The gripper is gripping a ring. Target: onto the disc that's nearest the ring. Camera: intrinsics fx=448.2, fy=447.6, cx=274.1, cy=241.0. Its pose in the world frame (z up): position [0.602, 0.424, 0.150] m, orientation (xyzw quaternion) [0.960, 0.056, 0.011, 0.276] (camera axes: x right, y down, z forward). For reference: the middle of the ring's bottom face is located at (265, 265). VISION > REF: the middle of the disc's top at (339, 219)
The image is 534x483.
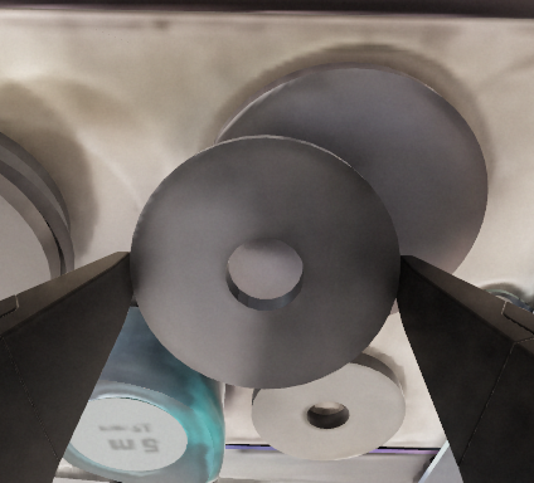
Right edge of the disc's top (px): (487, 204)
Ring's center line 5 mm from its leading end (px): (265, 271)
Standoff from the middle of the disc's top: 29.6 mm
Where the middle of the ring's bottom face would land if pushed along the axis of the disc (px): (267, 216)
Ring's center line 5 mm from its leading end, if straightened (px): (265, 275)
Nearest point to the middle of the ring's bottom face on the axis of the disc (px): (351, 268)
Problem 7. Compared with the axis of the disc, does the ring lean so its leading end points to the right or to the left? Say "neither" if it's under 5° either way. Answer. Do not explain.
neither
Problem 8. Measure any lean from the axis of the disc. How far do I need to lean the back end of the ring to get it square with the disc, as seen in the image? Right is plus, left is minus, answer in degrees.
-2°
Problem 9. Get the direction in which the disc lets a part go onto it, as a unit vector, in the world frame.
[0.00, 0.00, -1.00]
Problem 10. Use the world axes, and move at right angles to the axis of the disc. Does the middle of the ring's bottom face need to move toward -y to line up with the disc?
No
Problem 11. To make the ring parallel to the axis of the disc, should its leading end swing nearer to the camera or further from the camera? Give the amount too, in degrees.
14° nearer
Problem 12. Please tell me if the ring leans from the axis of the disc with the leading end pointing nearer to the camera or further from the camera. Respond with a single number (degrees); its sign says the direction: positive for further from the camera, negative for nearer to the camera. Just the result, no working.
14
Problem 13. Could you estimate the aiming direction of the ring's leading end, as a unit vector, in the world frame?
[0.02, -0.24, -0.97]
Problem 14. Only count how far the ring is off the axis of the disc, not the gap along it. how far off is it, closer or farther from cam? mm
closer, 3.9 mm
